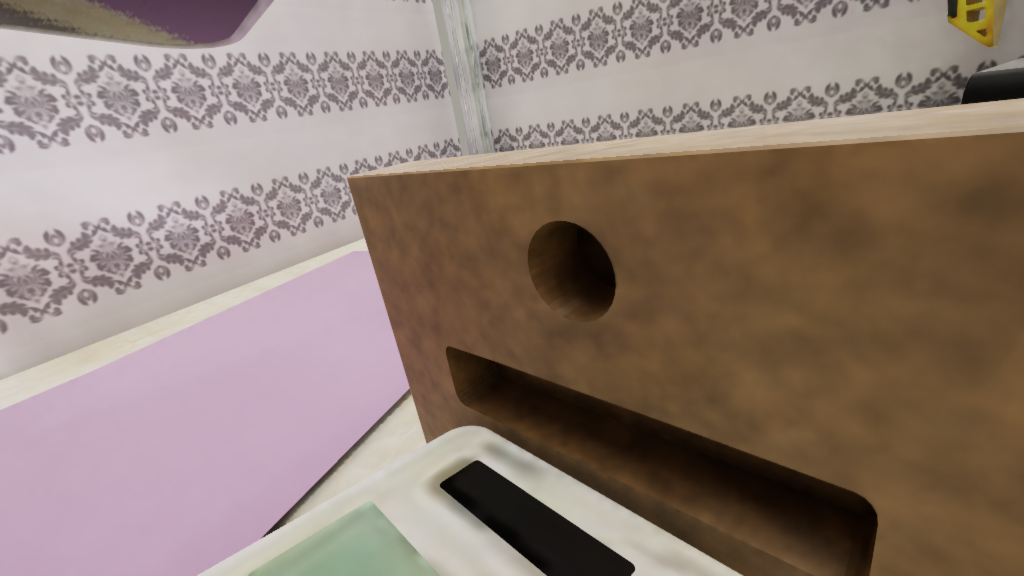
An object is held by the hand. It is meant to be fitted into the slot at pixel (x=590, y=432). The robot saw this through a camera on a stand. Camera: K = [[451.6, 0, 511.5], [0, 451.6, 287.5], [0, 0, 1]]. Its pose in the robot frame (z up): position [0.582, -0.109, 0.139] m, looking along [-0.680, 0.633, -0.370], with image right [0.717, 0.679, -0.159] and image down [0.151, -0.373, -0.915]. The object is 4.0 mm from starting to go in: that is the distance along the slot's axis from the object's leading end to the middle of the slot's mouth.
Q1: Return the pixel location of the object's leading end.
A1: (599, 511)
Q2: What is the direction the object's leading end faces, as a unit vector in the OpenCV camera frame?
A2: [0.74, -0.28, 0.62]
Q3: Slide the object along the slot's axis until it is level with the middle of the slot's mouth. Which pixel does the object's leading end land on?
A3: (611, 497)
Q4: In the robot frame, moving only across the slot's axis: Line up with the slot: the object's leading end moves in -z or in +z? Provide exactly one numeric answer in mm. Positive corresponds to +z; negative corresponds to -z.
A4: +14
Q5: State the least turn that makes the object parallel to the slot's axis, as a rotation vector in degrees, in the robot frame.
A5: [5, 0, 4]
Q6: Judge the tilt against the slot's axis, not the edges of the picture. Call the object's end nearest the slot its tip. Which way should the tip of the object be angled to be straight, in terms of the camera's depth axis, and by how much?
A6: Toward the camera, 2°
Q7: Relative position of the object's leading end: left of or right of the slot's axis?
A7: right
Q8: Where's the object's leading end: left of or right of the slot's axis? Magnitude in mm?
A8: 10 mm right
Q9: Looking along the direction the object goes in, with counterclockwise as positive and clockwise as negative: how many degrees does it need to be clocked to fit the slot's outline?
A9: -2°
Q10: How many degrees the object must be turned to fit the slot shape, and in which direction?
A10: 2° clockwise
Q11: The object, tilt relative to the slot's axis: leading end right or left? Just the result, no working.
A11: right
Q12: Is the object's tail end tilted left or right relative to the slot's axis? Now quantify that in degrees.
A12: 6° left
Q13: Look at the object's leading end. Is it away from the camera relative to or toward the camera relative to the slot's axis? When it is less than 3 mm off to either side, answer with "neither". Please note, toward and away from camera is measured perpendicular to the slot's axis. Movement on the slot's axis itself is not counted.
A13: away
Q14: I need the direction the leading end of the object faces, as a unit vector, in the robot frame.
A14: [0.07, 0.99, -0.09]
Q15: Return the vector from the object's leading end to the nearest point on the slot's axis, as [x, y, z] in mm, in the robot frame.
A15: [-3.4, 0.0, 14.2]
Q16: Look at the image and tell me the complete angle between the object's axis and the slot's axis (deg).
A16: 7
